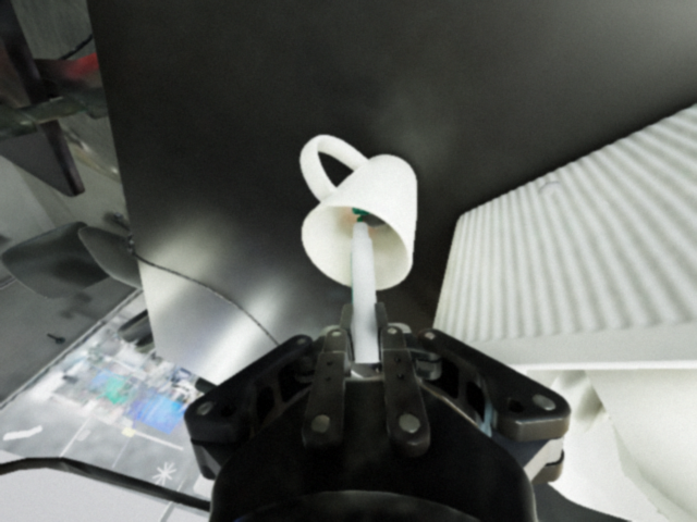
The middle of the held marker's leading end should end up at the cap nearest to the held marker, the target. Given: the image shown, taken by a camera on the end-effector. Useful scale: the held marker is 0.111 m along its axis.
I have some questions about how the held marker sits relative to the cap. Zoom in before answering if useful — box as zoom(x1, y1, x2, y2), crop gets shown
zoom(330, 190, 440, 300)
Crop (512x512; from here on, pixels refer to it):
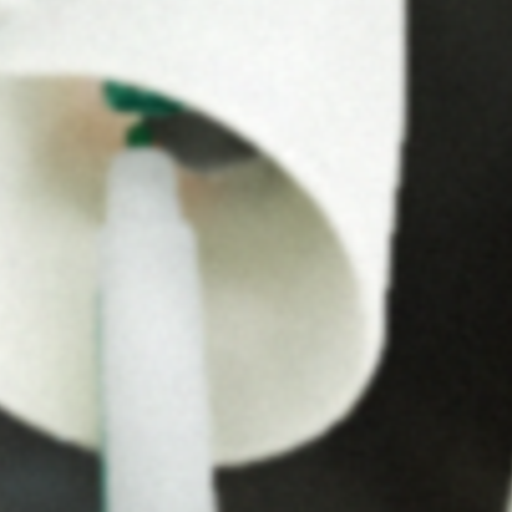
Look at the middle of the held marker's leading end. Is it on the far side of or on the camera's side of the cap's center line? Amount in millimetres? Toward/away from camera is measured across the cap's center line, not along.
Can't tell exactly from this view: probably between 3.0 mm to the camera's side and 12.0 mm to the far side. A closer look or another angle would help.
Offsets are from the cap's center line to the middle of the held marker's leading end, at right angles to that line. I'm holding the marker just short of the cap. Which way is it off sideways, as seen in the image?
Left.
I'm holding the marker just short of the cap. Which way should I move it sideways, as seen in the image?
Right.
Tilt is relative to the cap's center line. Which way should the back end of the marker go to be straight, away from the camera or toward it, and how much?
Away from the camera, 15 degrees.
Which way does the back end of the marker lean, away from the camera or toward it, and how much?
Toward the camera, 15 degrees.
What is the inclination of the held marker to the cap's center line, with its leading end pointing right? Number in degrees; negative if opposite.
-4
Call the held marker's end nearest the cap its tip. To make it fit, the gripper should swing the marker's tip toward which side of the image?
Right
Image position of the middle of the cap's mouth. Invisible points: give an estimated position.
(149, 104)
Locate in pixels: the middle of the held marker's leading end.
(138, 125)
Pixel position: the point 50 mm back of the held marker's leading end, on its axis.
(152, 396)
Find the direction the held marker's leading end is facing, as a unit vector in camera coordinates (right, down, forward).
[-0.03, -0.95, 0.31]
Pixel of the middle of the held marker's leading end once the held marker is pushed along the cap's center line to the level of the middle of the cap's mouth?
(139, 110)
